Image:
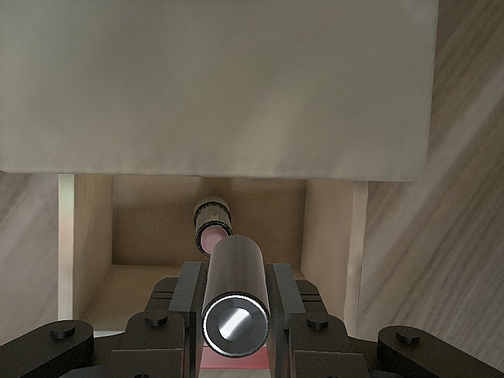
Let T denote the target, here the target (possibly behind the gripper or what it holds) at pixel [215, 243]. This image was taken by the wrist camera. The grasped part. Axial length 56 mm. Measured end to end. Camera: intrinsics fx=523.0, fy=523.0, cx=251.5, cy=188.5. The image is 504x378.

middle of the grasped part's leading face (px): x=236, y=259
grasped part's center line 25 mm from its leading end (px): x=236, y=283
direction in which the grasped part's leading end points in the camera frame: [-0.03, -0.17, 0.99]
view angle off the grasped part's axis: 17 degrees
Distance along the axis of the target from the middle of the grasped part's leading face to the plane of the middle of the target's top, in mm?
Hard to tell from nearly end-on: roughly 21 to 44 mm. A side view would settle it.
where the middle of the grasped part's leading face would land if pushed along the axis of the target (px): x=232, y=243
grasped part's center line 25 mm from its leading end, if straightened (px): x=241, y=280
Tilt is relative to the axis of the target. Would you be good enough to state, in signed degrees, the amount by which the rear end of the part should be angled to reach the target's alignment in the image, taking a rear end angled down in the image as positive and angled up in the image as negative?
-2°
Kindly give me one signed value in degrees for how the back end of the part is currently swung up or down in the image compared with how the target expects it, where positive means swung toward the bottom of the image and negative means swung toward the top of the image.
+2°
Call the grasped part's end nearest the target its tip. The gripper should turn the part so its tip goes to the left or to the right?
So the tip goes to the left.
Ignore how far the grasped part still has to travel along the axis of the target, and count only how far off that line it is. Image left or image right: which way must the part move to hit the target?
Image left
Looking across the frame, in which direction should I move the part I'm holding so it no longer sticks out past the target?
To the left.
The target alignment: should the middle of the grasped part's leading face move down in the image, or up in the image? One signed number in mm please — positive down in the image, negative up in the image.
0
